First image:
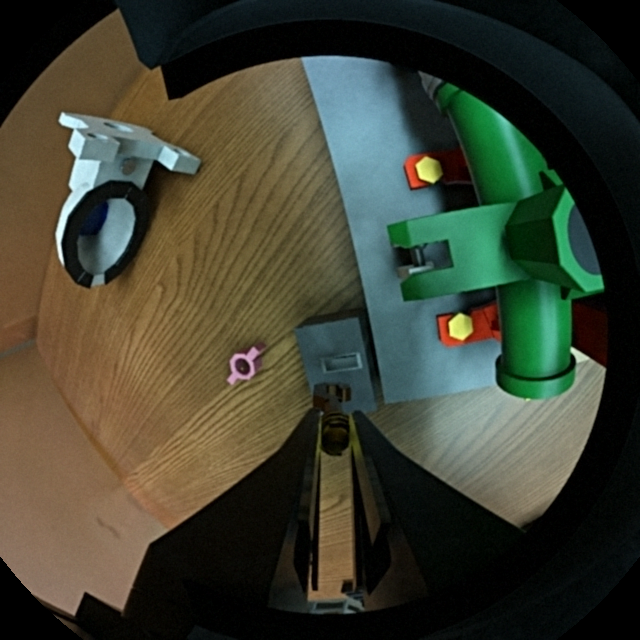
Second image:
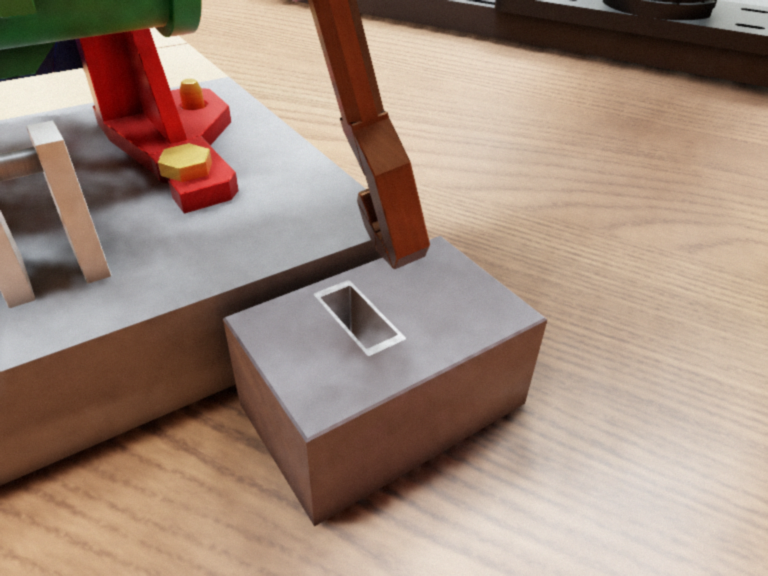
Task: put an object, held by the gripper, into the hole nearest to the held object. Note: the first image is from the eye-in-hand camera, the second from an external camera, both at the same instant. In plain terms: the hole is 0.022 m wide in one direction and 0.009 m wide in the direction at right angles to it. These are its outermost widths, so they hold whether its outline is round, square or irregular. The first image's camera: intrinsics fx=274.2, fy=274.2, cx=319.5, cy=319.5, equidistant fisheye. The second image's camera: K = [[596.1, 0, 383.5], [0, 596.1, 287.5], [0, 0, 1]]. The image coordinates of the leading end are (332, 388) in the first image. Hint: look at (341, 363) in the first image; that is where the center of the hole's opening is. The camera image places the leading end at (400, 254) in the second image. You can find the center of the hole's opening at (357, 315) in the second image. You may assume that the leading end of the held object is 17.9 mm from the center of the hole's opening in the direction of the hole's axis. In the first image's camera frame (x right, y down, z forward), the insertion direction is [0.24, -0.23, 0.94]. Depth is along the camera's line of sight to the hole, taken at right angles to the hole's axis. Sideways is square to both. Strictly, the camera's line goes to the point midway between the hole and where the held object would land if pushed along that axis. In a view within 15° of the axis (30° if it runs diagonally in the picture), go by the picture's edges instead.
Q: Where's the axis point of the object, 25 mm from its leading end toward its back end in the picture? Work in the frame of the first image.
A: (333, 401)
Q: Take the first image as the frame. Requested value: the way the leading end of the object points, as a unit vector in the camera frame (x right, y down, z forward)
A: [0.03, -0.03, 1.00]
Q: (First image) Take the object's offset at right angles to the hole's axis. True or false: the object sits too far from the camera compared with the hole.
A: True
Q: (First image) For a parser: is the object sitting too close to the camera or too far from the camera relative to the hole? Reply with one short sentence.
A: It is too far from the camera.
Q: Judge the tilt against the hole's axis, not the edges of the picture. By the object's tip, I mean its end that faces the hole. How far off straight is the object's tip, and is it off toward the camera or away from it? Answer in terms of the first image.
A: 16°, away from the camera
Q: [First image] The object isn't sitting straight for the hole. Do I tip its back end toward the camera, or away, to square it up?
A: Away
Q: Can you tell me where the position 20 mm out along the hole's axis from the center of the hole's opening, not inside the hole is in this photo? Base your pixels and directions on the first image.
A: (335, 375)
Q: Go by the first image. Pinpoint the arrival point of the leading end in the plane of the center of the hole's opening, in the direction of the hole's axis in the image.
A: (337, 376)
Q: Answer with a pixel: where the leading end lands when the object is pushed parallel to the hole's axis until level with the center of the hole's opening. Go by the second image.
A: (397, 312)
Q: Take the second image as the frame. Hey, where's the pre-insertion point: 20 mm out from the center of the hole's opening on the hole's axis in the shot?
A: (357, 249)
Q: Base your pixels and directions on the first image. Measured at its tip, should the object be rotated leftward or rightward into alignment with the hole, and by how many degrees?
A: Rightward, 7°
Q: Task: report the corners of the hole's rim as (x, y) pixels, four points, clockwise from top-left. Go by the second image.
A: (320, 297), (350, 285), (398, 334), (366, 349)
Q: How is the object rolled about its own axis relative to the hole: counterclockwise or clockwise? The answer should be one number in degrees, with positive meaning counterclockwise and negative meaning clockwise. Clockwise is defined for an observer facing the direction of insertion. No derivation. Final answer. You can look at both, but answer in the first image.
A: -11
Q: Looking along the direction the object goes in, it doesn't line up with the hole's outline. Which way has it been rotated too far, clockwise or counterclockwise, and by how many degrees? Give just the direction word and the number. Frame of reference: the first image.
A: clockwise 11
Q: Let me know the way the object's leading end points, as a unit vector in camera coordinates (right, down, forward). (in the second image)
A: [0.24, 0.82, 0.52]
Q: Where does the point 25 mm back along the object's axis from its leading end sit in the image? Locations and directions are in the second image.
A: (373, 151)
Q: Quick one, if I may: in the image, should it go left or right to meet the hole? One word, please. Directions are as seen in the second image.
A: left
